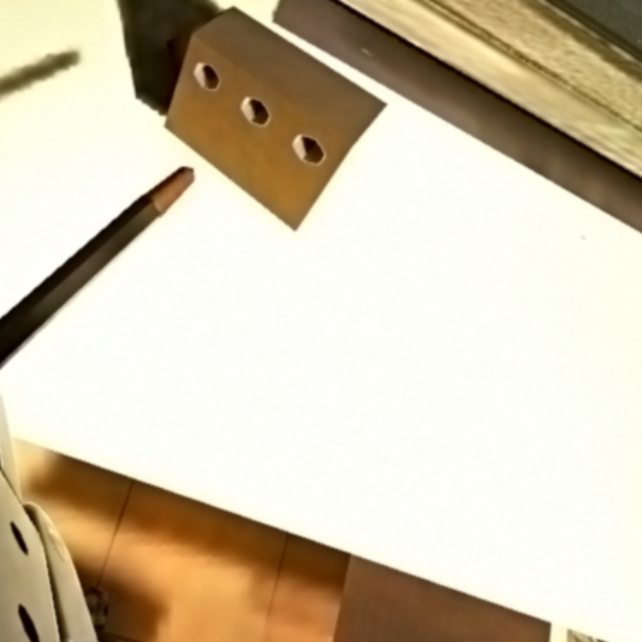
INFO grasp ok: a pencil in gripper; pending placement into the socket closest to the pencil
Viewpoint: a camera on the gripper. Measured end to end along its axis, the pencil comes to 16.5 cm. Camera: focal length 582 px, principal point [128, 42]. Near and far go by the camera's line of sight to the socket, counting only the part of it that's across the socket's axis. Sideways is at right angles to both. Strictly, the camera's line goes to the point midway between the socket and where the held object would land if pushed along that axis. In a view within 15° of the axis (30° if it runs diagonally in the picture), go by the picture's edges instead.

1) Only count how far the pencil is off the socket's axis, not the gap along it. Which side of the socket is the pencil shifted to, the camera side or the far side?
The camera side, 4.1 mm.

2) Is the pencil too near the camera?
Yes

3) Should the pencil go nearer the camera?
No
